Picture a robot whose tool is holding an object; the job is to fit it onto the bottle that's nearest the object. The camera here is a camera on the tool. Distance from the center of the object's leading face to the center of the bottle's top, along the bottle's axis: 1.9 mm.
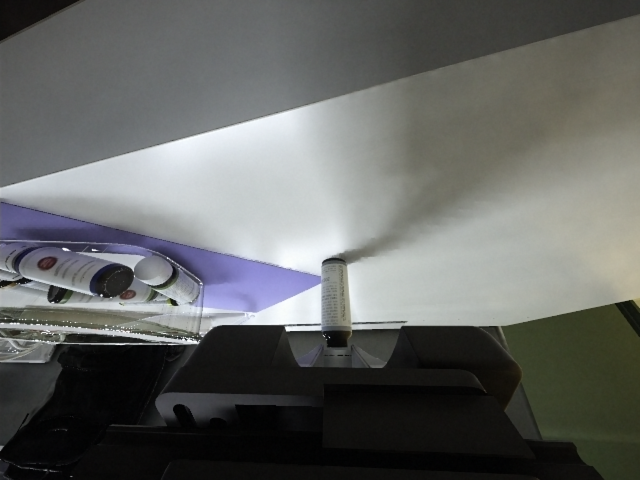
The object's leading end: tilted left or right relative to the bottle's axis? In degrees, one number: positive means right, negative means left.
1
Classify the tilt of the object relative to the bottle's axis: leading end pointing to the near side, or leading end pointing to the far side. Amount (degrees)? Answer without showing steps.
1° to the far side
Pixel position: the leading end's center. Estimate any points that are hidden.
[337, 350]
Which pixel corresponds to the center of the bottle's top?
[337, 347]
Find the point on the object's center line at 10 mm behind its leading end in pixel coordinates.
[337, 366]
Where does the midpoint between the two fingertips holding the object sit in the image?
[335, 349]
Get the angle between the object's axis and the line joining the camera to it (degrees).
89
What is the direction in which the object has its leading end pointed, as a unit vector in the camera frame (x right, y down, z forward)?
[0.01, -0.86, 0.51]
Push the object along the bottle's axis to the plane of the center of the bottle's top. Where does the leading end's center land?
[337, 347]
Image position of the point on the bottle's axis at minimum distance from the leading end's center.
[337, 350]
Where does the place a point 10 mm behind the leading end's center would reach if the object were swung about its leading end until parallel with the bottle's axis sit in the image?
[337, 366]
